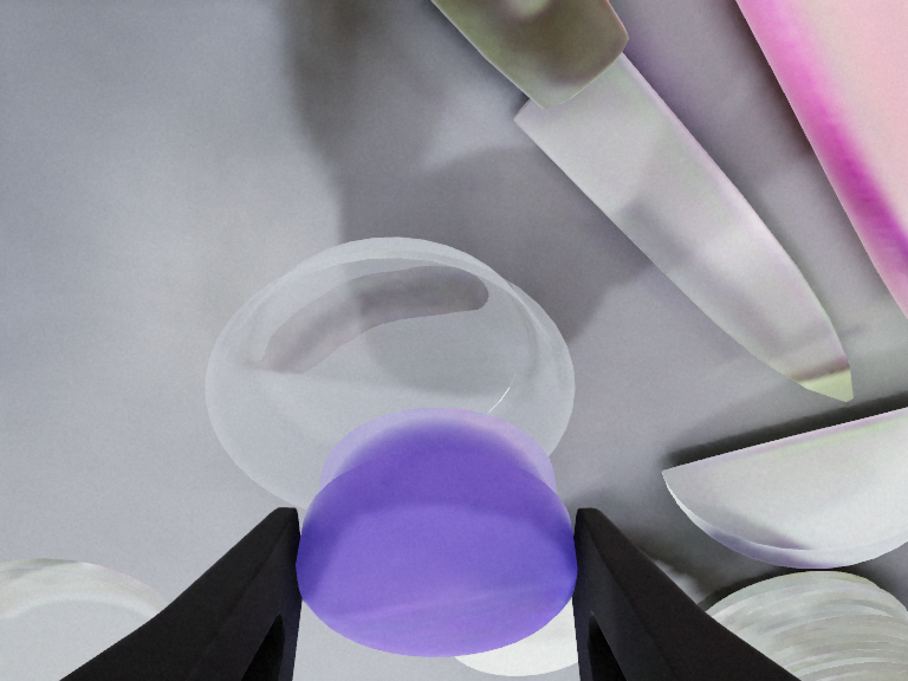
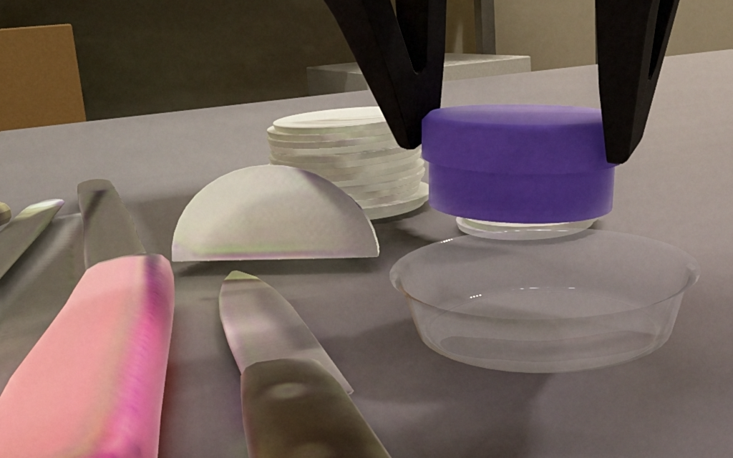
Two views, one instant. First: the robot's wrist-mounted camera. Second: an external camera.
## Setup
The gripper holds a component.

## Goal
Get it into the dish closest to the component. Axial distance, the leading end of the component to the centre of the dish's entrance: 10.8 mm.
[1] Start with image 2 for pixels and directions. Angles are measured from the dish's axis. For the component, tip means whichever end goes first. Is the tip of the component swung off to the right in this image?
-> No.
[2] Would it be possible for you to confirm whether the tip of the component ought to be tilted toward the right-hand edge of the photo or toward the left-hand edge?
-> It ought to be tilted toward the right-hand edge.
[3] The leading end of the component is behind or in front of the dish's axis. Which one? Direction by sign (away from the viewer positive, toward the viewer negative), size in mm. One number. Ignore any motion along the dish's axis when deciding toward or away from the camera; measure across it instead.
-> 10
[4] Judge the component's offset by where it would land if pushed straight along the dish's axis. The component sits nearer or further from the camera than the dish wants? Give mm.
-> Further, 10 mm.
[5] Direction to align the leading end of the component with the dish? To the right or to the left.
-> Right
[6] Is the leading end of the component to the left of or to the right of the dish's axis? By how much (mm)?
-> 4 mm left
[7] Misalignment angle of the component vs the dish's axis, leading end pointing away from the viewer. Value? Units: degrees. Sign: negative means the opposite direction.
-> -1
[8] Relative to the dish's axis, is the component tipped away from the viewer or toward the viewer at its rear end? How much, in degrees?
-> 1 degree away
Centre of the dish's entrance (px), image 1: [393, 405]
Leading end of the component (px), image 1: [438, 488]
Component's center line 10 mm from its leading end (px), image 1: [437, 540]
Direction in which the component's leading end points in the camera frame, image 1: [0.00, -0.65, 0.76]
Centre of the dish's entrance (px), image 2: [539, 267]
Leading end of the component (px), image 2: [518, 203]
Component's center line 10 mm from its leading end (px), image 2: [520, 155]
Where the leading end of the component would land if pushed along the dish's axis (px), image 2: [520, 253]
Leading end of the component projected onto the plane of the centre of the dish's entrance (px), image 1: [435, 440]
